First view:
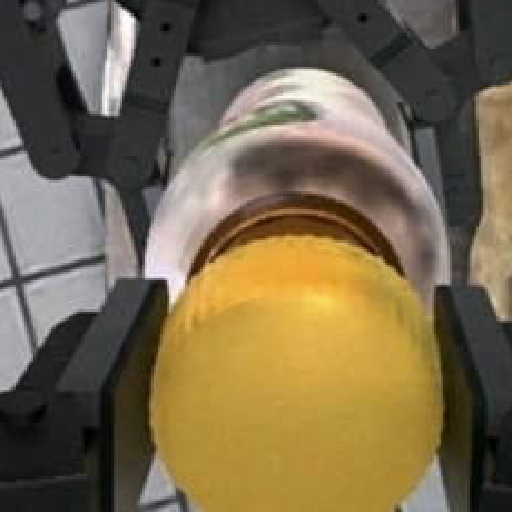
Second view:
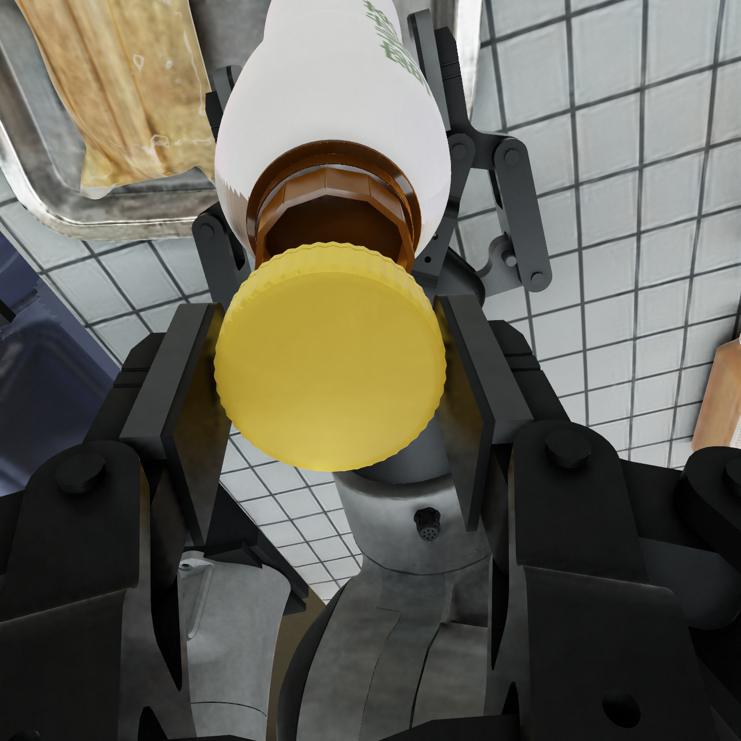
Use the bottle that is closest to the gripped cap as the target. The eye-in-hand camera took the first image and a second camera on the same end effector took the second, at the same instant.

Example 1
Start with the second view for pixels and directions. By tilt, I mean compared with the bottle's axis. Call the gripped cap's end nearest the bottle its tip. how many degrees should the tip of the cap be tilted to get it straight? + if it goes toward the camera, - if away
+16°

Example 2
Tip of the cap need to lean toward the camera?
Yes

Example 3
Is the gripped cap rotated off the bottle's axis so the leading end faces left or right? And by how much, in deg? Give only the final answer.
0°

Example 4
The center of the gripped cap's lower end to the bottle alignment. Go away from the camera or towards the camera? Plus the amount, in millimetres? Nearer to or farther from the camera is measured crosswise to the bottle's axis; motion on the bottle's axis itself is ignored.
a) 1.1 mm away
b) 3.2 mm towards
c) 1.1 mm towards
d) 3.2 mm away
b

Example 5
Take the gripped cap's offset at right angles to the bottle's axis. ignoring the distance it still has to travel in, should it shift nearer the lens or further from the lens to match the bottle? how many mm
nearer the lens, 3.2 mm
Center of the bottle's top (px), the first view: [295, 333]
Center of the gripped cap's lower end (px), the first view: [298, 361]
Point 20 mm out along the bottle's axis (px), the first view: [293, 375]
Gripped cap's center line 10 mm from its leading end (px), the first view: [296, 405]
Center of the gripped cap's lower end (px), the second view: [332, 347]
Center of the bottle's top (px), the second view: [334, 264]
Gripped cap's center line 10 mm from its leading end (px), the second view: [331, 371]
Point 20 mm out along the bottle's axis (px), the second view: [335, 322]
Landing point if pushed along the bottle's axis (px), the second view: [332, 277]
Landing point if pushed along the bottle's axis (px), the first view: [299, 313]
